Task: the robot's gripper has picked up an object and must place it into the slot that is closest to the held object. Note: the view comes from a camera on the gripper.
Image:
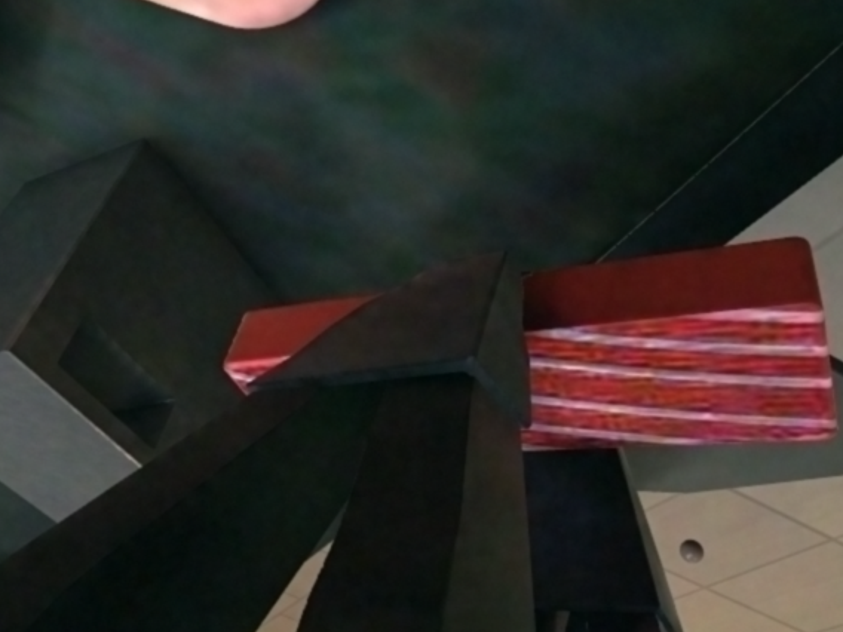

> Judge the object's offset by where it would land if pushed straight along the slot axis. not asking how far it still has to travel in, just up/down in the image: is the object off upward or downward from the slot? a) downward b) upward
a
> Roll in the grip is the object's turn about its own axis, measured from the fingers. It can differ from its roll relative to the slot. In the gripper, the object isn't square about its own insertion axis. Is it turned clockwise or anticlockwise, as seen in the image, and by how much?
anticlockwise, 2°
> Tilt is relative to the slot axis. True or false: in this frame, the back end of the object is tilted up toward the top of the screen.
False
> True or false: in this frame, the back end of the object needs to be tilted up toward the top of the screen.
True
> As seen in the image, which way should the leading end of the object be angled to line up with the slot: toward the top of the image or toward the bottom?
bottom
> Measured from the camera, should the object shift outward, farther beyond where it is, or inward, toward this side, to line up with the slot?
Outward
